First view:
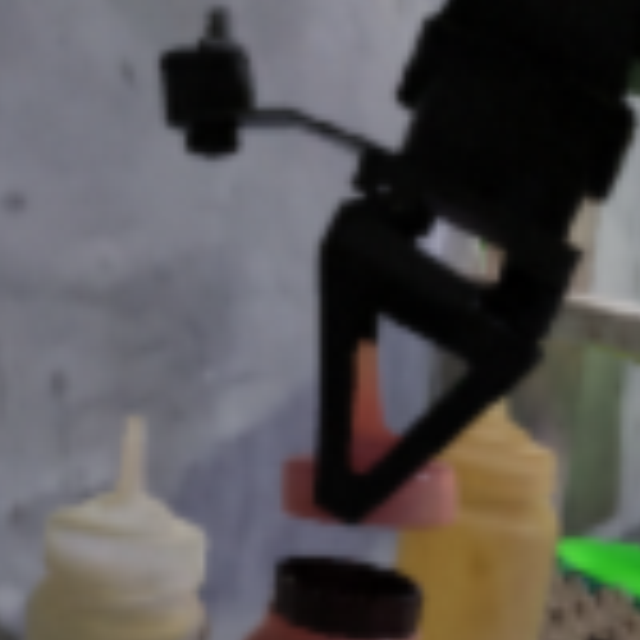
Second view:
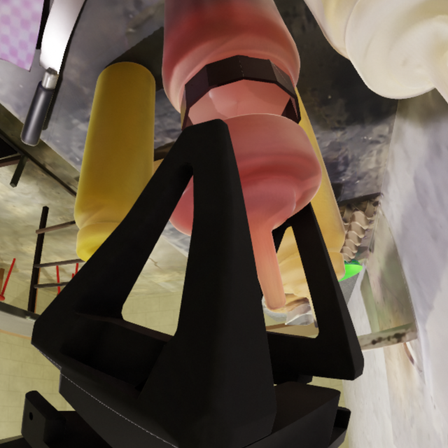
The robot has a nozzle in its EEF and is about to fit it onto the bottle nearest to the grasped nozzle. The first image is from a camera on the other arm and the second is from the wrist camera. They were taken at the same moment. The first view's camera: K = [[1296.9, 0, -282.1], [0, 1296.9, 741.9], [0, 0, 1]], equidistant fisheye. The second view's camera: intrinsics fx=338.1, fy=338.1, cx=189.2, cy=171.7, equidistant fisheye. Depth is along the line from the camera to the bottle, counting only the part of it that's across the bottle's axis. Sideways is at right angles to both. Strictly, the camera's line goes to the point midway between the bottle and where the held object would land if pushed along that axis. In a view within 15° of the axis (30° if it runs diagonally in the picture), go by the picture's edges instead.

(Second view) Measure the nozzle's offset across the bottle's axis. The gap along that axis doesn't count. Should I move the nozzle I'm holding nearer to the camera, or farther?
I should move it farther.

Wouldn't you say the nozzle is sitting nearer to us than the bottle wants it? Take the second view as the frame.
Yes

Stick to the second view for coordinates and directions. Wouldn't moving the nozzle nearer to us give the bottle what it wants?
No

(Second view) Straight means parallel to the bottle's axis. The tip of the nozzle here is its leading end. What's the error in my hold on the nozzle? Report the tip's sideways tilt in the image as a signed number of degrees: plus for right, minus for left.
-7°

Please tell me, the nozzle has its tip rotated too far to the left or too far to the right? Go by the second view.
Too far to the left.

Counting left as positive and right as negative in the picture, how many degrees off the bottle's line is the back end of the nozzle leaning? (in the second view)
-7°

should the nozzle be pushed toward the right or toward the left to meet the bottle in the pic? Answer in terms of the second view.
toward the right
